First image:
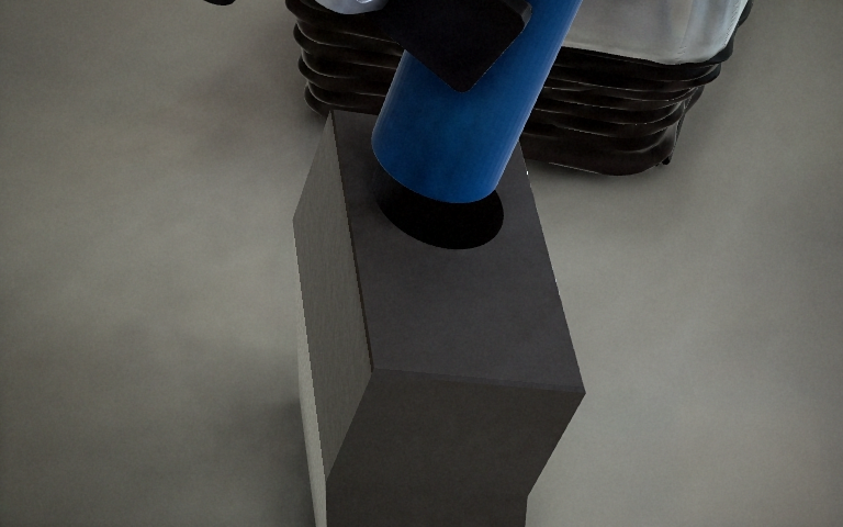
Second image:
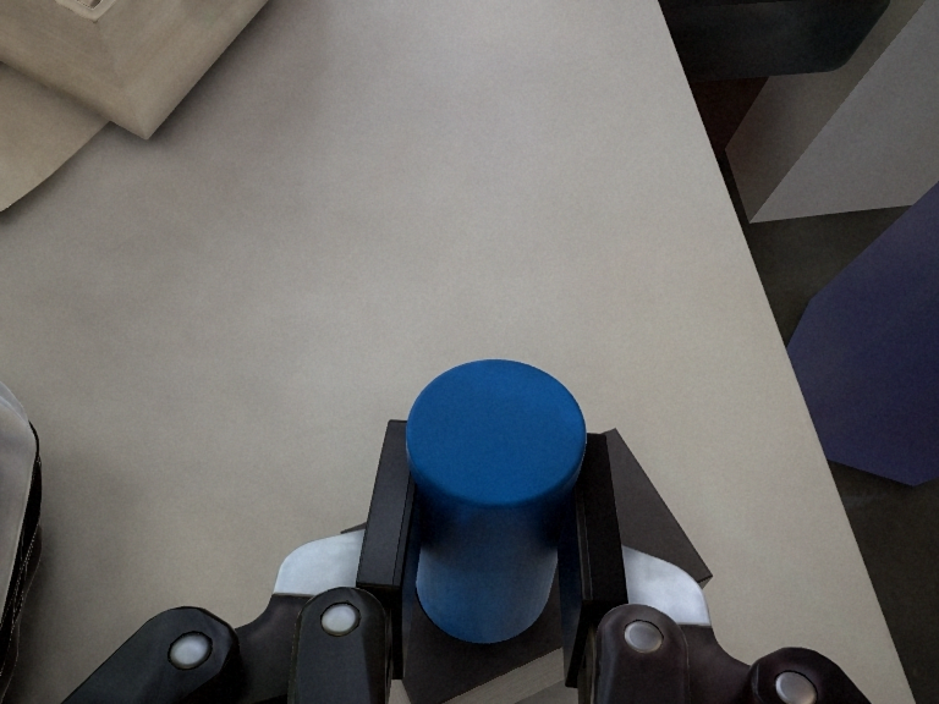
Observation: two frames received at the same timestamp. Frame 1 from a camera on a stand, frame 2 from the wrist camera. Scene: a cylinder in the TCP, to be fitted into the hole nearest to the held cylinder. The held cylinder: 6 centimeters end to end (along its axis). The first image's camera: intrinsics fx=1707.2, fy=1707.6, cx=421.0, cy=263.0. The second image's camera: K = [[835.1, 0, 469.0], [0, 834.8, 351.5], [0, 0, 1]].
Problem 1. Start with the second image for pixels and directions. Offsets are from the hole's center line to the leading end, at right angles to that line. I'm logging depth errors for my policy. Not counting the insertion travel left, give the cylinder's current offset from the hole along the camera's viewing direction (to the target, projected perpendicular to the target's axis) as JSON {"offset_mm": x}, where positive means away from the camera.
{"offset_mm": -3.9}

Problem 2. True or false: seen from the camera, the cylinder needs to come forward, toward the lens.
False

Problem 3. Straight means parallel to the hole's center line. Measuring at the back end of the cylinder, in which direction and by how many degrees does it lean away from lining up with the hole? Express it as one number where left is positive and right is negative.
+4°

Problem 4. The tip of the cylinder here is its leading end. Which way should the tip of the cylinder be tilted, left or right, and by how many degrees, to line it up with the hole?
Left, 4 degrees
